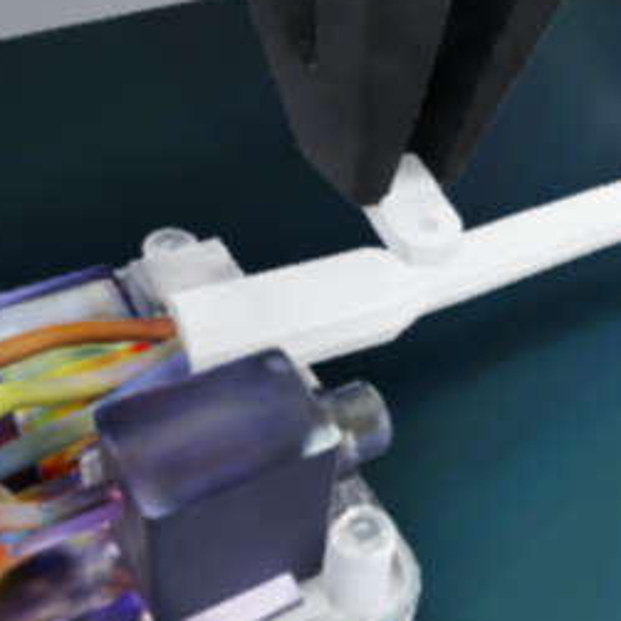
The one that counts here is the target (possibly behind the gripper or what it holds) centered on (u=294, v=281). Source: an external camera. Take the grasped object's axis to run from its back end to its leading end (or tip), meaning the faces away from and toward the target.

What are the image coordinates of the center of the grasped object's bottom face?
x=395, y=203
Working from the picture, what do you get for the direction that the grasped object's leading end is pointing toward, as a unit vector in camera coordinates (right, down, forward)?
[-0.17, 0.68, 0.72]
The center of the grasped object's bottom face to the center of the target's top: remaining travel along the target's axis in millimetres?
10.2 mm
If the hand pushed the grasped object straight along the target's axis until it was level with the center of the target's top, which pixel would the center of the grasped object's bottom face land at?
x=385, y=269
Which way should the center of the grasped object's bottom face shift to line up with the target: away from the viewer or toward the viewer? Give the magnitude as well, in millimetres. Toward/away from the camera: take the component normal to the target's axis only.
Toward, 3.6 mm
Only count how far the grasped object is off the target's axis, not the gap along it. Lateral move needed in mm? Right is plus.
-10.4 mm
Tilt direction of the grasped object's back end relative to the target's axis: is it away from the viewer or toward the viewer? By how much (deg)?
Toward, 1.0 degrees
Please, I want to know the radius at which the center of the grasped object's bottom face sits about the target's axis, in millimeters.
11.0 mm
